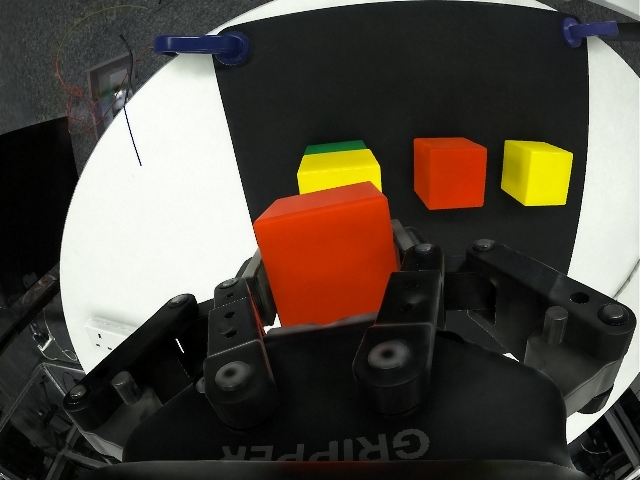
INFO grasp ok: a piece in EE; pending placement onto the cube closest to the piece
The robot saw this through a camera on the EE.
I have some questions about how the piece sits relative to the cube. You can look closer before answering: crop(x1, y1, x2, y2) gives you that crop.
crop(170, 120, 430, 380)
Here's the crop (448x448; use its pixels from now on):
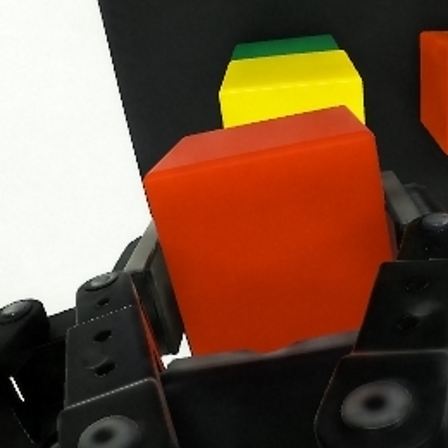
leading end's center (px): [280, 200]
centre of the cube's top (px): [297, 151]
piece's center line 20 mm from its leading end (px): [279, 221]
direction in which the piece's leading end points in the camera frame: [0.04, -0.29, 0.95]
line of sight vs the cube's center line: 21°
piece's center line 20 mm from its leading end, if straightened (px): [281, 233]
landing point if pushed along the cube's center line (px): [279, 157]
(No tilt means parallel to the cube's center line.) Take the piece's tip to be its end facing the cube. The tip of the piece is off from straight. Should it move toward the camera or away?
toward
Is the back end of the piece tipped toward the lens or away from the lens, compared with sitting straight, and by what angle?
Toward the lens, 10°
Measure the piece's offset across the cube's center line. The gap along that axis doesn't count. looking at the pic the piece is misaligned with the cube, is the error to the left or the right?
to the left
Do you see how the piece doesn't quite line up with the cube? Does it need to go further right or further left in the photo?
It needs to go further right.
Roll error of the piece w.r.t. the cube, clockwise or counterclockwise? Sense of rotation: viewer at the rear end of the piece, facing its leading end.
counterclockwise
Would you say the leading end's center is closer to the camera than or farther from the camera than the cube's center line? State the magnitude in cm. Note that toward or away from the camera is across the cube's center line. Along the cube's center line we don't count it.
0.21 cm farther
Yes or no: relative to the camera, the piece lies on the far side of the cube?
Yes
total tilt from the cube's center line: 10°
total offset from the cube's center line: 0.68 cm
